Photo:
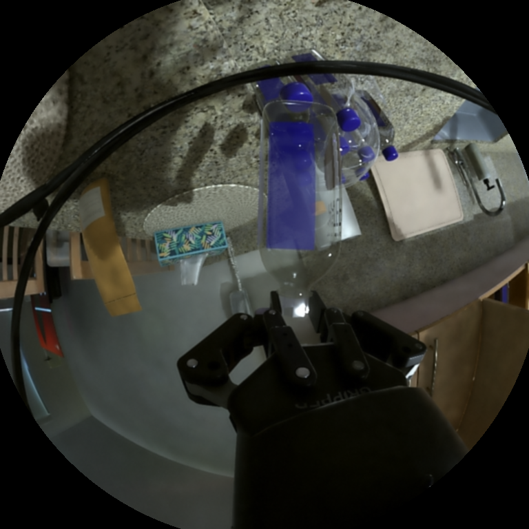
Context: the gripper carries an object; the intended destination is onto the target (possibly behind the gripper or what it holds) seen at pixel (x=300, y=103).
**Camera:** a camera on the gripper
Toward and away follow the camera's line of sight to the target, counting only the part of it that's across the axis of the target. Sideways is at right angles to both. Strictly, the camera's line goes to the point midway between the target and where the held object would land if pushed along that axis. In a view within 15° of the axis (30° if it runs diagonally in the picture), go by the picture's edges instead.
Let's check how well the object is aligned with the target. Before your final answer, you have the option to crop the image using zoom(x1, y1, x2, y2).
zoom(230, 60, 370, 200)
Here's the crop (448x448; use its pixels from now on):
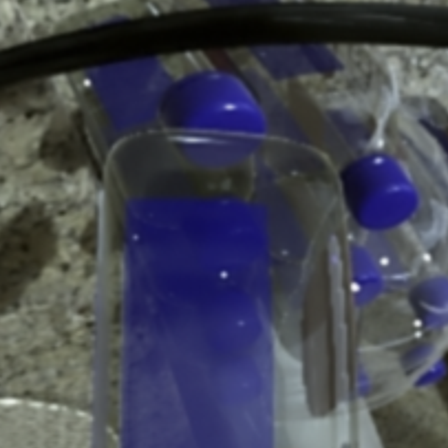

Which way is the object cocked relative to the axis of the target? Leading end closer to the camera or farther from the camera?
closer

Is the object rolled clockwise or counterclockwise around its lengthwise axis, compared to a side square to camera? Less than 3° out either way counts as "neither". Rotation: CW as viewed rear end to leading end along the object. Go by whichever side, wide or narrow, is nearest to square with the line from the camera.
clockwise

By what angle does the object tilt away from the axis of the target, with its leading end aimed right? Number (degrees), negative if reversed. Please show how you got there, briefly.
Leading end at (215, 182)
50 mm back along its center line: (218, 331)
If it were straight, that would be at (280, 312)
The difference has a component of 64.9 px left
At about 3.75 px/mm, that's 64.9 / 3.75 = 17.3 mm
Its rear end leans asin(17.3 / 50) = 20° that way, so its leading end points right
Answer: +20
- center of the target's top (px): (225, 140)
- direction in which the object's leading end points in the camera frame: [0.03, -0.99, -0.15]
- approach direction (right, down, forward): [-0.26, -0.96, 0.05]
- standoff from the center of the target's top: 19.6 mm
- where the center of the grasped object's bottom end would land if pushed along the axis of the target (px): (192, 143)
